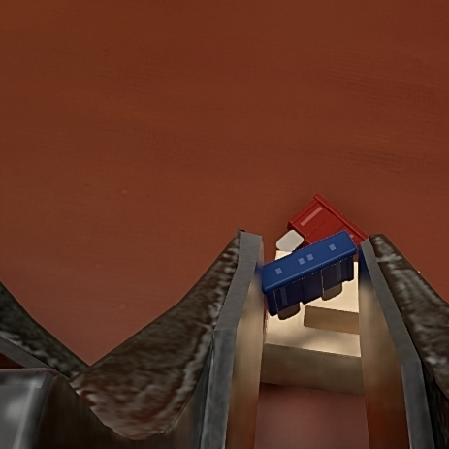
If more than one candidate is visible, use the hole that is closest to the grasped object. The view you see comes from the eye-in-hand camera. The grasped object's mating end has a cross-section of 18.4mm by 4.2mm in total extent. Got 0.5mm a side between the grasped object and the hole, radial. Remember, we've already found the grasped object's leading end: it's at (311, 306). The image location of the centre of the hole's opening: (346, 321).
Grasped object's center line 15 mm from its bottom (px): (307, 271)
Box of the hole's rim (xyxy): [302, 305, 389, 338]
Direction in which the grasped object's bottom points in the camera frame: [0.05, 0.65, 0.76]
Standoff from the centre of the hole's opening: 15.8 mm
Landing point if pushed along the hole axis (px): (302, 338)
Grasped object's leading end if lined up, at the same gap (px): (358, 289)
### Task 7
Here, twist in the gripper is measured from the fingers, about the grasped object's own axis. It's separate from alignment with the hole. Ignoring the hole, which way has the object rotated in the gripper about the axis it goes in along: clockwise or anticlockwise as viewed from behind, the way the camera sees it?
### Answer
anticlockwise
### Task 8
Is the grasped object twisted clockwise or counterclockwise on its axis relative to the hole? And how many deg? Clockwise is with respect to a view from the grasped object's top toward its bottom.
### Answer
Counterclockwise, 31 degrees
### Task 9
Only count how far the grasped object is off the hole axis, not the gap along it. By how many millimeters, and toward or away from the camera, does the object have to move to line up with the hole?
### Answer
7.3 mm away from the camera.
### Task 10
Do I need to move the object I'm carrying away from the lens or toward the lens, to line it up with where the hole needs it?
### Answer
I need to move it away from the lens.
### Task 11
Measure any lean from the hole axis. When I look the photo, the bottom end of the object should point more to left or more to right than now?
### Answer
left
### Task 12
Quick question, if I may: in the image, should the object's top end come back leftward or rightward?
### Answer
It should come back 10° rightward.
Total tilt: 10 degrees
